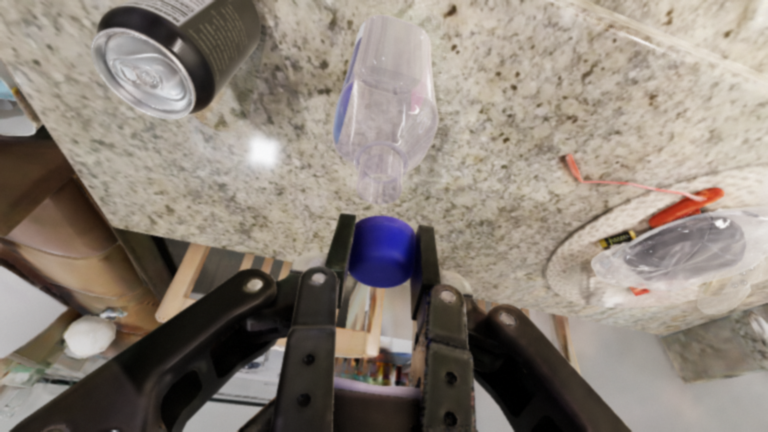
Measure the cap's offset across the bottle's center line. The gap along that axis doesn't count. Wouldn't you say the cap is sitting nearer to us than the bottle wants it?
Yes
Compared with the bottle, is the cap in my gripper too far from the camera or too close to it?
It's too close to the camera.
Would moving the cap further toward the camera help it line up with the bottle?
No
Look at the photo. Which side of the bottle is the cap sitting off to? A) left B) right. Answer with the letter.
B
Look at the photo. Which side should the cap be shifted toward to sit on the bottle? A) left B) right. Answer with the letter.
A
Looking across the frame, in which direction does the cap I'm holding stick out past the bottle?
To the right.
